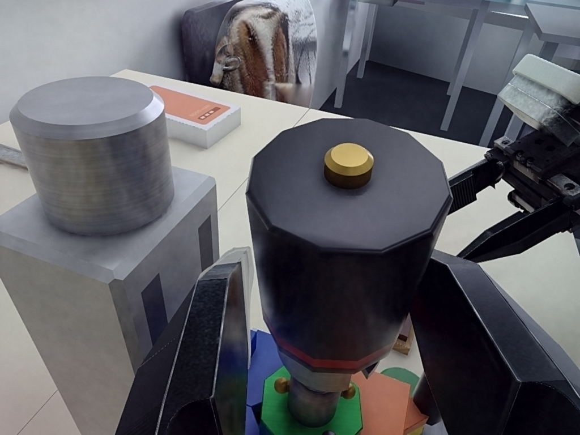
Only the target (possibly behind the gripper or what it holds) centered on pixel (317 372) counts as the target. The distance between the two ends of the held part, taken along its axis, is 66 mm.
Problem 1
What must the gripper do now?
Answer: Tilt the held part's top 3° right and 11° to the far side, pivoting on its leading end. Shift the held part 7 mm to the near side. Then guide it straight on.
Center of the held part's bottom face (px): (329,337)
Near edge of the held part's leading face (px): (318,390)
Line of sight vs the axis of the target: 32°
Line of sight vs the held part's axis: 26°
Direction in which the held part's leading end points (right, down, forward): [0.02, 0.67, 0.74]
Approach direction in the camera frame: [-0.07, 0.79, 0.61]
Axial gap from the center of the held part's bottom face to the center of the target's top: 7 mm
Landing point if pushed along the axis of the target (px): (326,351)
